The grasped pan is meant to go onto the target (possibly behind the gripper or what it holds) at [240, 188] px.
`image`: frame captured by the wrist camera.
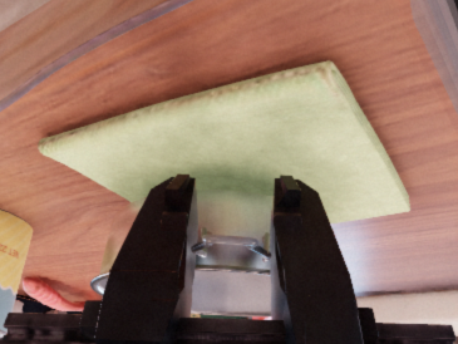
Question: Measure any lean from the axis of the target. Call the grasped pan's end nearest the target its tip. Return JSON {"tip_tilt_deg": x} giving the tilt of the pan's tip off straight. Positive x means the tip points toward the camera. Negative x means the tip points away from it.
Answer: {"tip_tilt_deg": 2}
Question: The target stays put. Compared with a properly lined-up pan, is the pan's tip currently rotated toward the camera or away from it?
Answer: The tip is rotated 2° toward the camera.
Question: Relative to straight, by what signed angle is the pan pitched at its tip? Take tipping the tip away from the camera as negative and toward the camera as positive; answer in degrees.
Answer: +2°
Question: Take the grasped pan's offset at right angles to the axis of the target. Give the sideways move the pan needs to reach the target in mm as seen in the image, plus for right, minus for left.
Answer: +6 mm
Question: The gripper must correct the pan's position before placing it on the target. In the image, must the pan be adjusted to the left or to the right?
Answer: To the right
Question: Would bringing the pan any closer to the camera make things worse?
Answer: No
